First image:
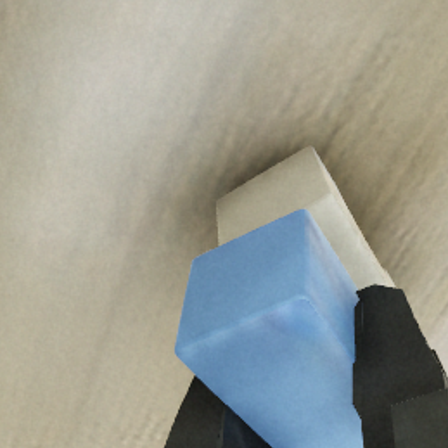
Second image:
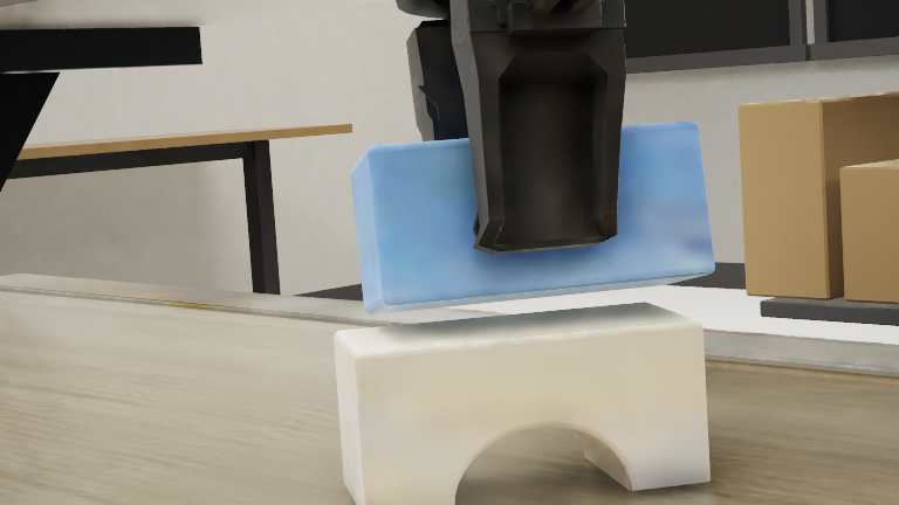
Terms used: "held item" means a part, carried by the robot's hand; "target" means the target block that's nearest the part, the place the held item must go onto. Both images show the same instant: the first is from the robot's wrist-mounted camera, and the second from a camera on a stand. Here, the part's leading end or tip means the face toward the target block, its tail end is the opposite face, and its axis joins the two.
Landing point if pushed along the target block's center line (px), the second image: [537, 318]
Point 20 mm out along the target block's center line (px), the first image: [356, 371]
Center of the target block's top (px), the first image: [338, 317]
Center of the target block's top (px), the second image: [513, 325]
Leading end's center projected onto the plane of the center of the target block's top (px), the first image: [309, 311]
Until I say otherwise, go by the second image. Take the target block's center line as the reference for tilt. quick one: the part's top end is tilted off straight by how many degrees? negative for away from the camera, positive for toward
-10°
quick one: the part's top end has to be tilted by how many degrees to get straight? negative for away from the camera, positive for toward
+10°
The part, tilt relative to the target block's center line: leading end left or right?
Right
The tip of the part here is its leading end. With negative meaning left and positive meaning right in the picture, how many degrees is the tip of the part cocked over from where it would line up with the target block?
3°
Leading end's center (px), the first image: [312, 322]
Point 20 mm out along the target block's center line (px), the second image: [506, 214]
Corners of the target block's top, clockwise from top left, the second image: [332, 329], [649, 300], [705, 320], [355, 353]
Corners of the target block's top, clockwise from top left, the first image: [217, 260], [334, 192], [434, 362], [342, 410]
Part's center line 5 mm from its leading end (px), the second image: [533, 267]
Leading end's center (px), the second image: [536, 294]
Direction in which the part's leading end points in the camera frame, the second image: [0.11, 0.99, -0.08]
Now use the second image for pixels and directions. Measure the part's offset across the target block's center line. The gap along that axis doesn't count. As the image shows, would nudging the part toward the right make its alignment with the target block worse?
Yes
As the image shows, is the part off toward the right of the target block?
Yes
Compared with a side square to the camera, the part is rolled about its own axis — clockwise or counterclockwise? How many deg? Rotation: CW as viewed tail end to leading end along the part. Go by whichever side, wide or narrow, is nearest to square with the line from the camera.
Counterclockwise, 14°
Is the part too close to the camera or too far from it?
Too far
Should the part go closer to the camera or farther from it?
Closer
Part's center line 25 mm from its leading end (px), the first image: [315, 406]
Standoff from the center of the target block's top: 4 mm
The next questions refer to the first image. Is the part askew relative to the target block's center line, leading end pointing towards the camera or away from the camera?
Towards
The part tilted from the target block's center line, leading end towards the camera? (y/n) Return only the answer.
Yes
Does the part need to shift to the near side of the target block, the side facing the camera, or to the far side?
far
